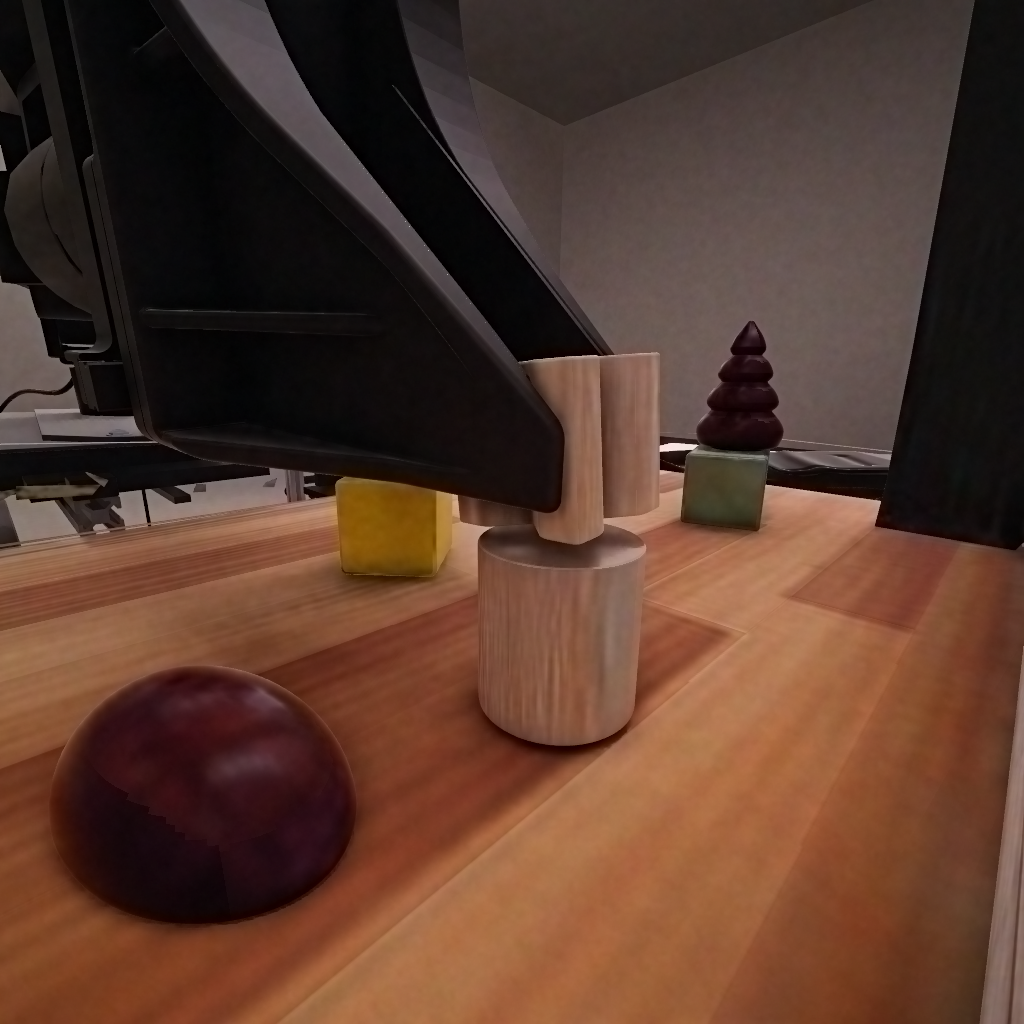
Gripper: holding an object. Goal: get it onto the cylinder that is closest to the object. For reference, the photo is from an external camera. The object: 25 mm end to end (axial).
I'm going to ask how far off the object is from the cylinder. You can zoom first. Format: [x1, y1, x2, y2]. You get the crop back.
[390, 280, 740, 630]
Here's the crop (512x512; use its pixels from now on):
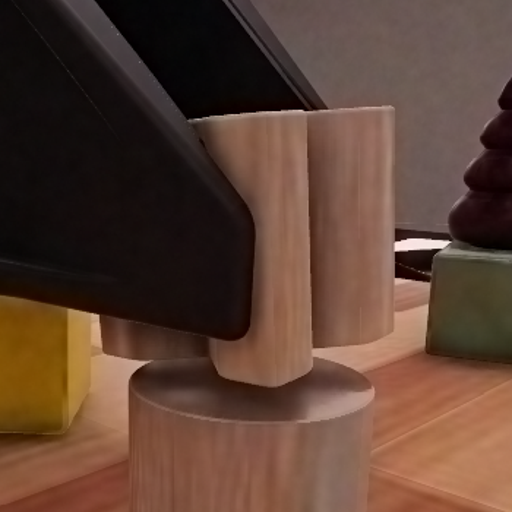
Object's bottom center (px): [248, 342]
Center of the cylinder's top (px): [250, 379]
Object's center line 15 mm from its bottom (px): [242, 211]
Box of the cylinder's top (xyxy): [128, 347, 375, 421]
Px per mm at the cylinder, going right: 8.7
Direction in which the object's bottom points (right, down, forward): [0.07, 0.96, 0.25]
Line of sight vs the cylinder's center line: 73°
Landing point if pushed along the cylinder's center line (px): [247, 377]
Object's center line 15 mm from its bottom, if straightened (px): [253, 211]
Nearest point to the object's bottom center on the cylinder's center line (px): [251, 343]
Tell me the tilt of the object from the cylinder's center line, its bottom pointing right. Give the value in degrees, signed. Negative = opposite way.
4
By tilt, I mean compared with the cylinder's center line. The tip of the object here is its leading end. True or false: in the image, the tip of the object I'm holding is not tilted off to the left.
True
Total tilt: 5°
